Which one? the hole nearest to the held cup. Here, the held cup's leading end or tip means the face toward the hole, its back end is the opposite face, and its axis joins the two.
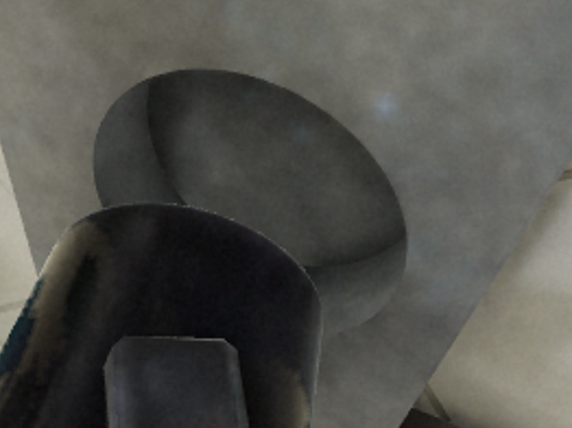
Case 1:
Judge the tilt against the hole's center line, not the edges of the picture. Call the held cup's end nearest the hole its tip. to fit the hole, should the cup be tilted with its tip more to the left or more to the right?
right
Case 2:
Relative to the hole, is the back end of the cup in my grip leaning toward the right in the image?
Yes
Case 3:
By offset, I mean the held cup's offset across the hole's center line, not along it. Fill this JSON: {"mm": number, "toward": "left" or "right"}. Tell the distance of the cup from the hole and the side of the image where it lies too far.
{"mm": 2, "toward": "left"}
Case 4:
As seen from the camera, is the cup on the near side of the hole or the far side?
far
